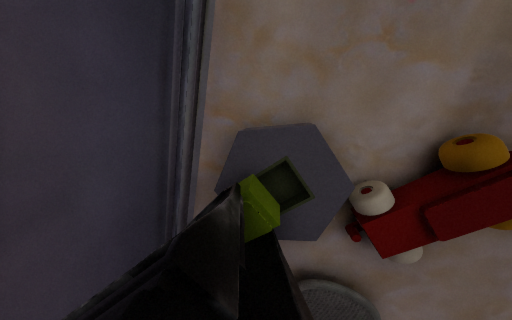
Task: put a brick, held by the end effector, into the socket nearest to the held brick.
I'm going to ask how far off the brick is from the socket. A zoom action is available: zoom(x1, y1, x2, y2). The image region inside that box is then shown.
zoom(190, 100, 360, 270)
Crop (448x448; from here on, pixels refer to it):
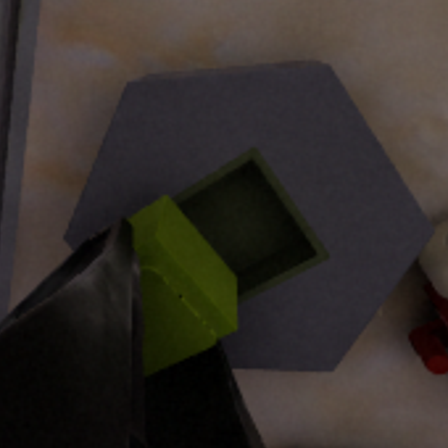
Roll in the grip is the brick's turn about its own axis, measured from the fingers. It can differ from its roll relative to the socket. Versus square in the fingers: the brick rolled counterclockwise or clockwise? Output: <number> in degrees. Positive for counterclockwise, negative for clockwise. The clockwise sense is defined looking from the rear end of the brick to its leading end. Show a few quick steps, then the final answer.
Across its leading end, its midline runs from (120, 222) to (191, 300)
Square in the fingers, that would run from (122, 221) to (189, 301)
So it's rolled about 2° counterclockwise
Answer: 2
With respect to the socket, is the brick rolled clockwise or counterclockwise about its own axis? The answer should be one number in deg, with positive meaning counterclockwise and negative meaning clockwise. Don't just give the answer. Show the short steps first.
Across its leading end, its midline runs from (120, 222) to (191, 300)
Matched to the socket, that would run from (120, 221) to (190, 300)
So it's rolled about 1° counterclockwise
Answer: 1
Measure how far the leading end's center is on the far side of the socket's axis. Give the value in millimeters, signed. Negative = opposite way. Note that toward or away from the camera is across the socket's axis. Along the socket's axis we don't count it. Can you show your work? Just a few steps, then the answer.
Leading end at (157, 262), socket at (235, 236)
Gap along the axis ≈ 5.6 mm
Pushed straight in, it lands at (160, 253)
Its miss has a component of 35.8 px away from the camera
Scale that way ≈ 3.18 px/mm
Offset = 35.8 / 3.18 = 11.3 mm
Answer: 11.3
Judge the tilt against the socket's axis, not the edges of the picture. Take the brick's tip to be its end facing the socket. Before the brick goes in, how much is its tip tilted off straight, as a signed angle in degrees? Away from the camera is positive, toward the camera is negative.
-8°
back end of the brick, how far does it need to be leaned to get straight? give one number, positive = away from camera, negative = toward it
-8°
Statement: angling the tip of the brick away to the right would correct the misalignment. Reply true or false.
true
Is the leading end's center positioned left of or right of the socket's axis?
Left
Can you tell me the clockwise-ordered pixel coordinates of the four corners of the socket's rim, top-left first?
(154, 218), (252, 158), (318, 254), (219, 305)
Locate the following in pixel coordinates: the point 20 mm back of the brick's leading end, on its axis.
(144, 316)
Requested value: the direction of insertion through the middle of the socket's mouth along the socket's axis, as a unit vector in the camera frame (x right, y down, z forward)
[0.16, -0.26, 0.95]
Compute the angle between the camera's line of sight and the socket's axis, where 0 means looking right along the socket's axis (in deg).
25°
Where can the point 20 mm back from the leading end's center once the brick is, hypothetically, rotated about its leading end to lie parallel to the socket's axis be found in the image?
(139, 304)
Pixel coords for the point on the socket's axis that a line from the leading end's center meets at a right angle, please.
(234, 245)
